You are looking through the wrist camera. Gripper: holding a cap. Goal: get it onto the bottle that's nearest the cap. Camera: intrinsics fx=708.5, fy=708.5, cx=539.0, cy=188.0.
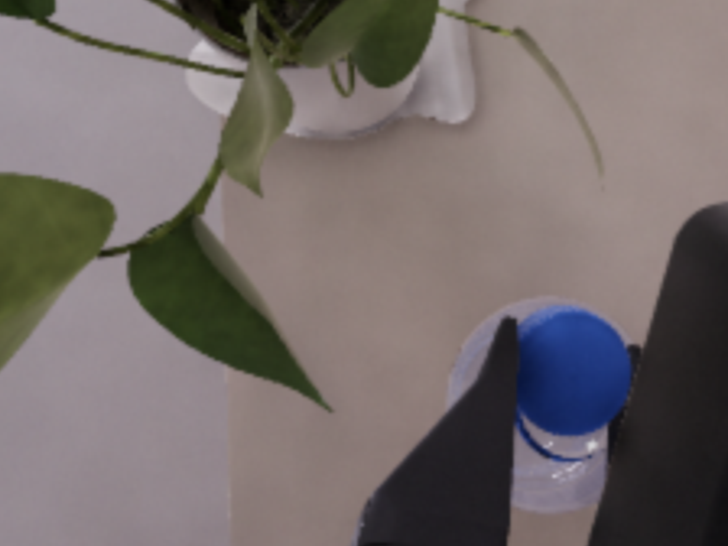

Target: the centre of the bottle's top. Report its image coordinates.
(574, 403)
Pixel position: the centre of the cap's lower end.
(562, 366)
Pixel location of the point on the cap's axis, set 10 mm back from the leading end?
(570, 372)
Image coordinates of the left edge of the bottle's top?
(522, 403)
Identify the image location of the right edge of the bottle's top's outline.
(624, 403)
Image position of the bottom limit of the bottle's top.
(574, 458)
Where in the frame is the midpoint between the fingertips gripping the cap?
(565, 347)
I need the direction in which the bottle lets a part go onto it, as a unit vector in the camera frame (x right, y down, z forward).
[-0.10, 0.27, 0.96]
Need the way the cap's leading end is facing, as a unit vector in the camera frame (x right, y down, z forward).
[-0.16, 0.11, 0.98]
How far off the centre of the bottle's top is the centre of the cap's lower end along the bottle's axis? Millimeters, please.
Can't tell exactly from nearly end-on: probably 0 to 17 mm. A look from the side would settle it.
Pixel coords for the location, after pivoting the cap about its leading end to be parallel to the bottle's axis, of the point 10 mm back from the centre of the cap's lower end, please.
(567, 364)
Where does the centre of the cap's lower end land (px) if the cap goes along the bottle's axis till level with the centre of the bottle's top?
(558, 367)
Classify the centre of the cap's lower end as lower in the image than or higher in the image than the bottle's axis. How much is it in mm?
higher, 8.9 mm
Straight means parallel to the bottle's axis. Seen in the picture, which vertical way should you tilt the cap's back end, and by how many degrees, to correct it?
Up, 9.2°
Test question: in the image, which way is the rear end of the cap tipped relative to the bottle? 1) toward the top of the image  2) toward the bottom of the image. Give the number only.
2
